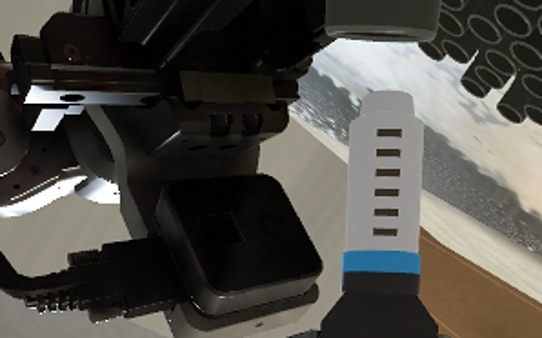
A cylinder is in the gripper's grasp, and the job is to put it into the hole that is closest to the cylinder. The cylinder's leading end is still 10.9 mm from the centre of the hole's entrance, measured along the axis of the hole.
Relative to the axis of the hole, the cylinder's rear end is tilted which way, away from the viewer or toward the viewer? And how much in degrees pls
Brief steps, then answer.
If it were straight, the cylinder would be seen about 90° from end-on
It's seen about 69° from end-on
Its rear end leans 90 - 69 = 21° toward the viewer, so its leading end points away from the viewer
Final answer: toward, 21°
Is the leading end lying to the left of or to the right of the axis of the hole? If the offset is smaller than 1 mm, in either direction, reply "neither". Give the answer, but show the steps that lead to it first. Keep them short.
Leading end at (387, 100), hole at (379, 36)
Gap along the axis ≈ 10.9 mm
Pushed straight in, it lands at (394, 37)
Its miss has a component of 14.5 px to the right
Scale that way ≈ 5.34 px/mm
Offset = 14.5 / 5.34 = 2.7 mm
Final answer: right
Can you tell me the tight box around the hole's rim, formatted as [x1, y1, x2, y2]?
[331, 30, 429, 42]
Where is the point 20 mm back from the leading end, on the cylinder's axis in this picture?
(383, 202)
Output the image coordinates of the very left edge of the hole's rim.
(331, 34)
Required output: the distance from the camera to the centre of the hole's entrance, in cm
10.9 cm
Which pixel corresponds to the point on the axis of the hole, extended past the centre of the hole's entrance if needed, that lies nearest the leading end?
(373, 99)
